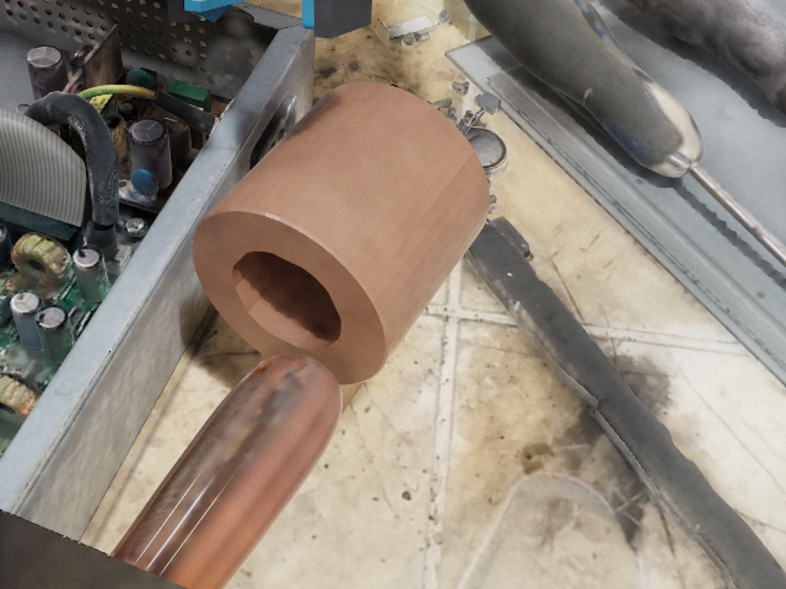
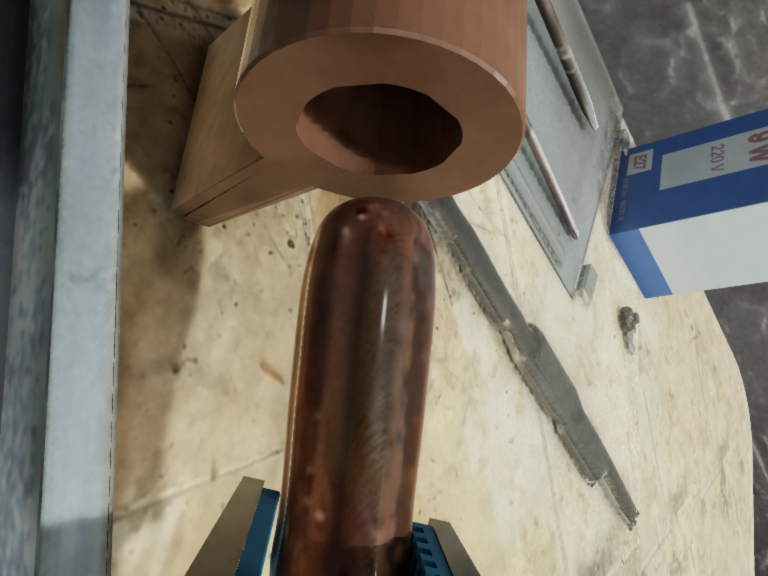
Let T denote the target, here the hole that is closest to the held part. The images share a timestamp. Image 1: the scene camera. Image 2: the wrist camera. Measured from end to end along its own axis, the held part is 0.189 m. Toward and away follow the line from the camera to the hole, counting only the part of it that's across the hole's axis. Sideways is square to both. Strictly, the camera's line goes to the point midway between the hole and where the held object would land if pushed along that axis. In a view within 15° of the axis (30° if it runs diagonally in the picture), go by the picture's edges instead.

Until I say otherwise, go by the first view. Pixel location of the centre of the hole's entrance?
(286, 302)
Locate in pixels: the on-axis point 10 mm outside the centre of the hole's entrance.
(260, 333)
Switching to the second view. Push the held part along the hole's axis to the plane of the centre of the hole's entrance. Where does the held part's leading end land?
(379, 179)
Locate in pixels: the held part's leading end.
(376, 206)
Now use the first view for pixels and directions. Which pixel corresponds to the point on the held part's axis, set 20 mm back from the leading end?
(265, 440)
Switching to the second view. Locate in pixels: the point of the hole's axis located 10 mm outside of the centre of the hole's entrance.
(373, 185)
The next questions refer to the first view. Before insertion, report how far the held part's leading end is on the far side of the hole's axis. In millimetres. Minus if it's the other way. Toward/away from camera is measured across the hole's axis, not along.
5.3
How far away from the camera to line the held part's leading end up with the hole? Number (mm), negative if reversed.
-5.3
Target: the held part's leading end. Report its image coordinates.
(315, 372)
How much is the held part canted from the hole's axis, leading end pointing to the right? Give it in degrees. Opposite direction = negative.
-1
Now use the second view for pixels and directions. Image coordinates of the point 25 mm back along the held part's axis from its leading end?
(364, 329)
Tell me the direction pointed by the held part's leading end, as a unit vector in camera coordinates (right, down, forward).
[0.09, -0.94, 0.32]
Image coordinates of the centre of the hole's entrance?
(378, 135)
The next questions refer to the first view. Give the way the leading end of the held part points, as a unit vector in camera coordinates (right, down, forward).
[0.48, -0.66, 0.58]
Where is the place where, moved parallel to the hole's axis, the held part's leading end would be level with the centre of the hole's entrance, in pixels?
(330, 354)
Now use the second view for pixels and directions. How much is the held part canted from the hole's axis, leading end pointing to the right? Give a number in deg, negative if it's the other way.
0
